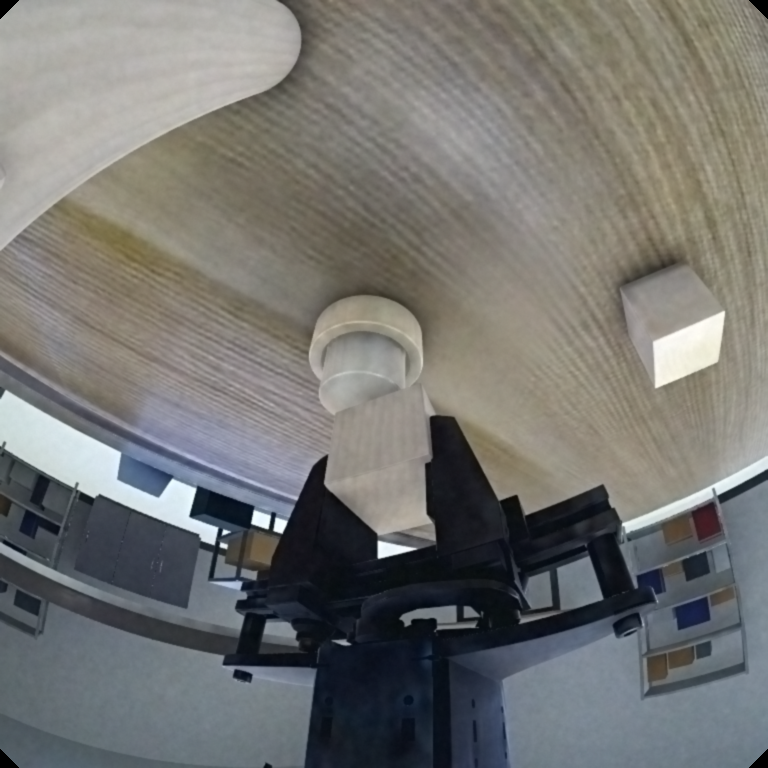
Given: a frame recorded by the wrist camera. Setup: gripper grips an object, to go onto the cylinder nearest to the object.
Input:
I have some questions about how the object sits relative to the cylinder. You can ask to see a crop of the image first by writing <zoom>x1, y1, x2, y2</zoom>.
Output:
<zoom>220, 280, 520, 580</zoom>
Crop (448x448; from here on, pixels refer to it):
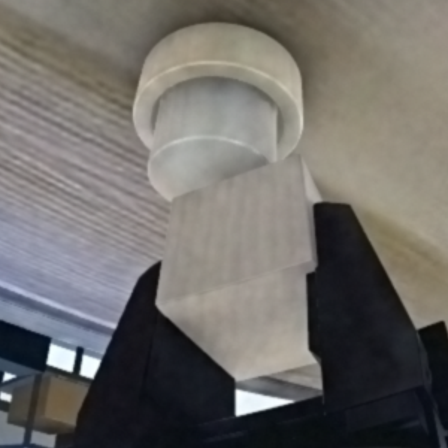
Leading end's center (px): [261, 223]
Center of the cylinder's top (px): [211, 180]
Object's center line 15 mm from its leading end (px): [262, 274]
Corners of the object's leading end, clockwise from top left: [171, 197], [300, 152], [344, 246], [229, 281]
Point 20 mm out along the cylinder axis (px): [203, 258]
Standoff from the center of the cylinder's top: 8.5 mm
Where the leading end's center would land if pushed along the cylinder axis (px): [262, 192]
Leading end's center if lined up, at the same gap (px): [208, 211]
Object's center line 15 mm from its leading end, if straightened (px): [259, 284]

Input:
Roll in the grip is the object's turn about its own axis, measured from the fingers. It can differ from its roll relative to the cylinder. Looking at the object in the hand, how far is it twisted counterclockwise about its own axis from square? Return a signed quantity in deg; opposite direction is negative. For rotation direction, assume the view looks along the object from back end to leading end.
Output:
-5

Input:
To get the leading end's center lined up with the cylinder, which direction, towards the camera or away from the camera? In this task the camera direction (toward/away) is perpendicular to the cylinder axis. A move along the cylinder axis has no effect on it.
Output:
Towards

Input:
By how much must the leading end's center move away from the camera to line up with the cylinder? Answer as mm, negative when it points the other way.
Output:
-3.6

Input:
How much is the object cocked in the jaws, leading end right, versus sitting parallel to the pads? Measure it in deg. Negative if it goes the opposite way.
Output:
0

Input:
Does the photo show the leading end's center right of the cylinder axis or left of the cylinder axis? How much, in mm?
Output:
11.8 mm right

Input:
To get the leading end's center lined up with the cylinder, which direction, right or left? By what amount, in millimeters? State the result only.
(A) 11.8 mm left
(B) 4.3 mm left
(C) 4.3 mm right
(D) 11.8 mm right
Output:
A

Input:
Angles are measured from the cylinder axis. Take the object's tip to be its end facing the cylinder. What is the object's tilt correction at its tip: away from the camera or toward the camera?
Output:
The tip needs 15° toward the camera.

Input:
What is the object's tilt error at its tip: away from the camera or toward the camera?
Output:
The tip is off by 15° away from the camera.
